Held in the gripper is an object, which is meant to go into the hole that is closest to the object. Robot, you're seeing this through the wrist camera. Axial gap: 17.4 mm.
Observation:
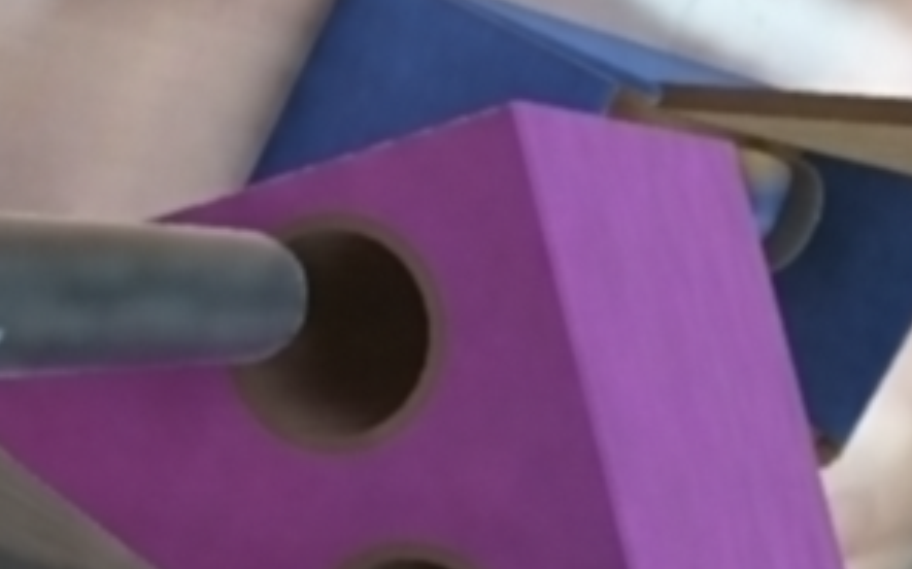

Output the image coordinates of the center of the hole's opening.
(331, 333)
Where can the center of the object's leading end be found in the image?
(259, 297)
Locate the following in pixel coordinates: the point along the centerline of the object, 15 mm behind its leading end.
(137, 296)
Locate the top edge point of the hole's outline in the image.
(331, 228)
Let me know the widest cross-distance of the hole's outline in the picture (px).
209 px
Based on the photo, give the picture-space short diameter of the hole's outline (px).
191 px
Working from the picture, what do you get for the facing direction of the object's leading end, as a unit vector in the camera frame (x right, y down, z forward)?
[0.51, -0.01, 0.86]
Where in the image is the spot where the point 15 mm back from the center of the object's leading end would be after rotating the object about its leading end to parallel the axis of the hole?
(130, 296)
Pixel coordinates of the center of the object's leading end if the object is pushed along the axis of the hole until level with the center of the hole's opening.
(383, 298)
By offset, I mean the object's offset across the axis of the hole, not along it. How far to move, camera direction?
3.5 mm away from the camera.
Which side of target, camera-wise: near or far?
Near.
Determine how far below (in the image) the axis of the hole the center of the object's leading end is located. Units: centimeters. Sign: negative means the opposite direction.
-0.22
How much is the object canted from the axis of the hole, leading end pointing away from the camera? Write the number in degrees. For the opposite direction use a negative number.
2
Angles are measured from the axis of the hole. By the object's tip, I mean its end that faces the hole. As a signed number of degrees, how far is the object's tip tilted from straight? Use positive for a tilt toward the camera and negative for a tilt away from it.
-2°
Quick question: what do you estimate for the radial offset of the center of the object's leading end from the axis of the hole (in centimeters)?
0.41 cm
